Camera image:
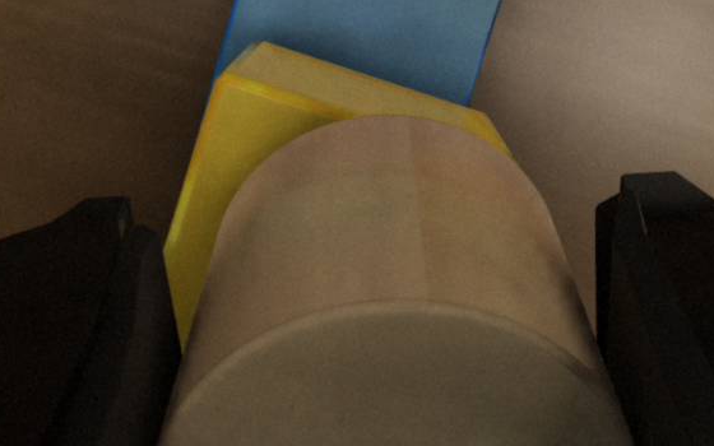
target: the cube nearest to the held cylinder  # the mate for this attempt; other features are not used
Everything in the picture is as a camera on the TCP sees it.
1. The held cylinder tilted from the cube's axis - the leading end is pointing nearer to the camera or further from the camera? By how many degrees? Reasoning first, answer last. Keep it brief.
If it were straight, the held cylinder would be seen about 19° from end-on
It's seen about 29° from end-on
Its rear end leans 29 - 19 = 10° further from the camera, so its leading end points nearer to the camera
=> Nearer, 10°
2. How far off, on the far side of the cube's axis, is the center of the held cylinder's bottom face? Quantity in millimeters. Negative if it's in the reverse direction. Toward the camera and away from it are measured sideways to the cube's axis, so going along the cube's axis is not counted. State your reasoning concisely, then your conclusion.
Leading end at (387, 272), cube at (325, 270)
Gap along the axis ≈ 3.8 mm
Pushed straight on, it lands at (386, 258)
Its miss has a component of 13.0 px nearer to the camera
Scale that way ≈ 10.48 px/mm
Offset = 13.0 / 10.48 = 1.2 mm
=> -1.2
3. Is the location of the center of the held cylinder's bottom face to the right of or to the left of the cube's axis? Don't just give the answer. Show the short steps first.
Leading end at (387, 272), cube at (325, 270)
Gap along the axis ≈ 3.8 mm
Pushed straight on, it lands at (386, 258)
Its miss has a component of 61.0 px to the right
Scale that way ≈ 10.98 px/mm
Offset = 61.0 / 10.98 = 5.6 mm
=> Right
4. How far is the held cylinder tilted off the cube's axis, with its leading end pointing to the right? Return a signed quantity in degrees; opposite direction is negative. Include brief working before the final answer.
Leading end at (387, 272)
20 mm back along its center line: (393, 415)
If it were straight, that would be at (394, 368)
The difference has a component of 0.9 px to the right
At about 14.59 px/mm, that's 0.9 / 14.59 = 0.1 mm
Its rear end leans asin(0.1 / 20) = 0° that way
=> 0
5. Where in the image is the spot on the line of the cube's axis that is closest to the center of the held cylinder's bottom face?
(323, 284)
